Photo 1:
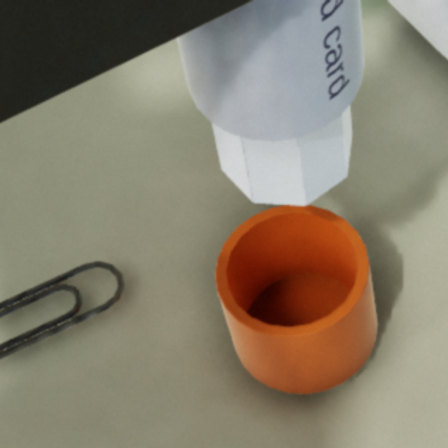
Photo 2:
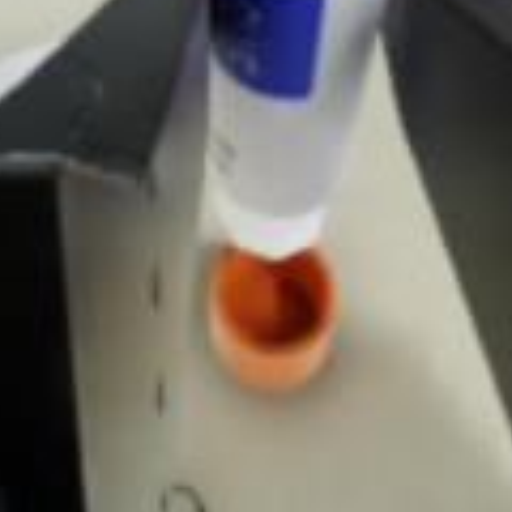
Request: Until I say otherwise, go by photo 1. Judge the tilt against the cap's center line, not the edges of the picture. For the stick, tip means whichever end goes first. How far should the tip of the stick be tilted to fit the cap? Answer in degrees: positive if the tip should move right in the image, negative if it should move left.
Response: +2°
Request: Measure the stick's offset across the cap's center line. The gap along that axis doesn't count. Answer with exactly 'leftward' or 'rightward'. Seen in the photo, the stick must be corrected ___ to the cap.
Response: leftward
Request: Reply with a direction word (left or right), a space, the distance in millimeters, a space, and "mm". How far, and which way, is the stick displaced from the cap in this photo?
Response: right 2.6 mm
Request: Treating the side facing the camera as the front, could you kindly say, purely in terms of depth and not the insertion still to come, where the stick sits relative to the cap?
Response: Behind it
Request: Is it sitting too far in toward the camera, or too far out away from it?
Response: Too far out away from it
